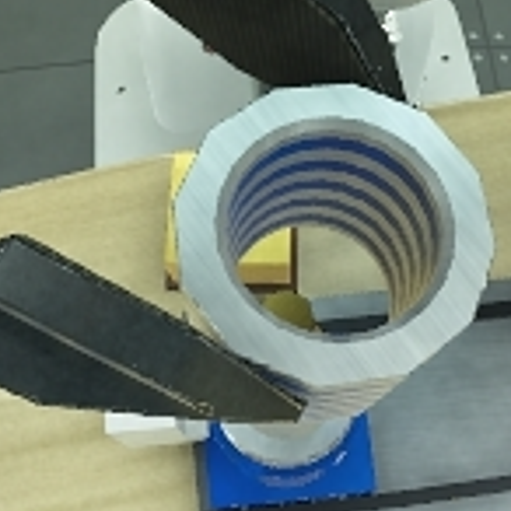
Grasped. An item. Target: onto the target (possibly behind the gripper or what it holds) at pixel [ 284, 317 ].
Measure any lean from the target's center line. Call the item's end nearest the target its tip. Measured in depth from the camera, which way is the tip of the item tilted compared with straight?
Away from the camera
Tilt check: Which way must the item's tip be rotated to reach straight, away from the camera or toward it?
The tip must be rotated 2° toward the camera.
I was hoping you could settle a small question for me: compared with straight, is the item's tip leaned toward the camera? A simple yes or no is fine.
No
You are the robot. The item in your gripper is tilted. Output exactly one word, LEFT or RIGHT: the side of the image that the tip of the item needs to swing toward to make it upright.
RIGHT
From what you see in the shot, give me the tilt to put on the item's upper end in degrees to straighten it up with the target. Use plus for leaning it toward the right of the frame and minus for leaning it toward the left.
-4°
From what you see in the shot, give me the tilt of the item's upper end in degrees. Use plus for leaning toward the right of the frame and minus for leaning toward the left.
4°
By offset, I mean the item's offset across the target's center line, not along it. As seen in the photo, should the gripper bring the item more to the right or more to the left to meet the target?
It should bring it more to the left.
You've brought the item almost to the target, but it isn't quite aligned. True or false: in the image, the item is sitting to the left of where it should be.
False
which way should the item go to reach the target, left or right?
left
